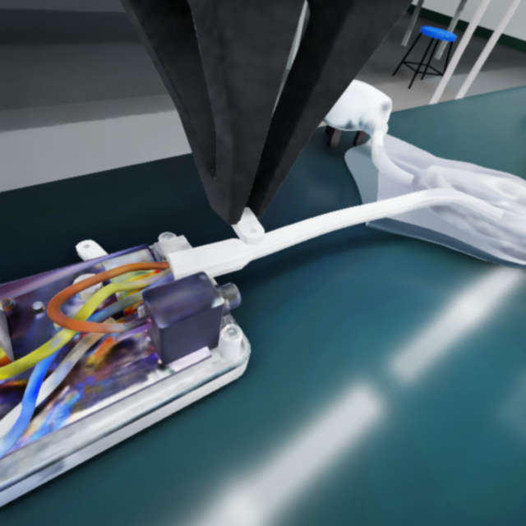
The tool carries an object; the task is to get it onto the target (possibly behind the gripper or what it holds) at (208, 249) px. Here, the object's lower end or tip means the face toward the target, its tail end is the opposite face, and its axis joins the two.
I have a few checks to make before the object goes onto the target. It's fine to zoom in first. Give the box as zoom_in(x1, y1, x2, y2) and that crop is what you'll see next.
zoom_in(110, 80, 340, 310)
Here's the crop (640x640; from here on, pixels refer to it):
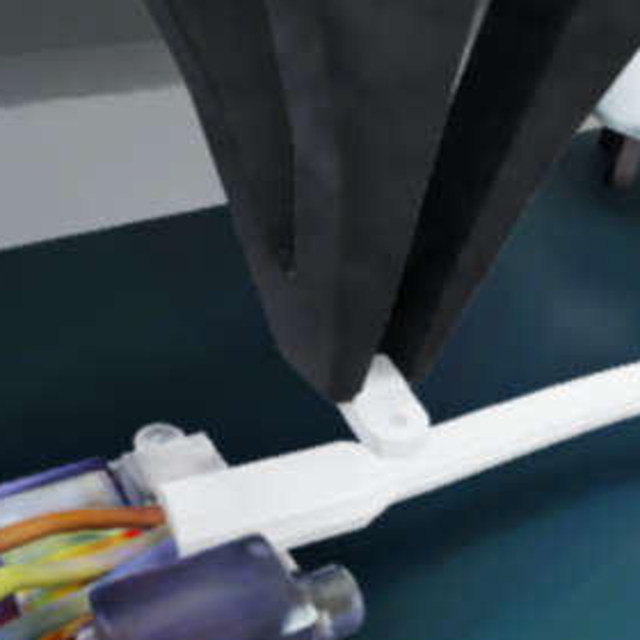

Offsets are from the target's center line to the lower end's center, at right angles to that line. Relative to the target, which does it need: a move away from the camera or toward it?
toward

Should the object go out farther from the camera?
No

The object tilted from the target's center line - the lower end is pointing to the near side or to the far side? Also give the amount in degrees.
1 degree to the far side

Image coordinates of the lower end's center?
(367, 400)

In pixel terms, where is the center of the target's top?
(274, 472)

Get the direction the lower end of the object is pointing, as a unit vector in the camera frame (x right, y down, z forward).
[-0.17, 0.68, 0.72]

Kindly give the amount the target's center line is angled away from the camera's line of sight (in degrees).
46

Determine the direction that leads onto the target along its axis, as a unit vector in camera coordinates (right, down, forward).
[-0.16, 0.69, 0.71]

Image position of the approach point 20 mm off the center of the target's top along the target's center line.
(282, 341)

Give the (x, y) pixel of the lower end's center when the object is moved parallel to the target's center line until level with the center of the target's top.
(358, 461)

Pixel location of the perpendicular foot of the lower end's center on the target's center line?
(278, 409)
